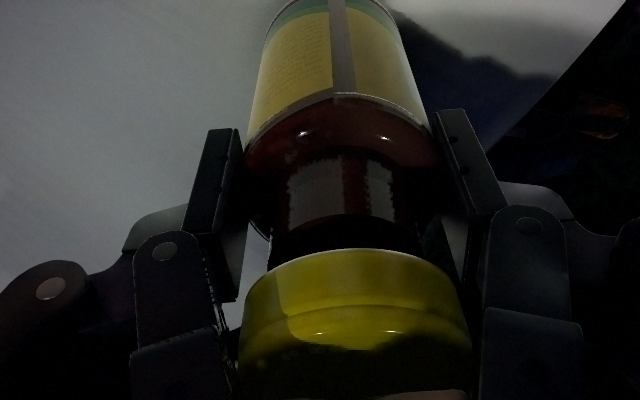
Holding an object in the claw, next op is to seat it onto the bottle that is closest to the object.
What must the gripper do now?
Swing the object's back end 7° to the near side, pivoting on its leading end. Then guide it straight on.
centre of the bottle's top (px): x=346, y=271
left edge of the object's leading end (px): x=246, y=316
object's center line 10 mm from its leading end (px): x=354, y=361
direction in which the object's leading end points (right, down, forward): [-0.03, -0.75, 0.67]
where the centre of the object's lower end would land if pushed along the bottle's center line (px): x=347, y=269
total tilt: 7°
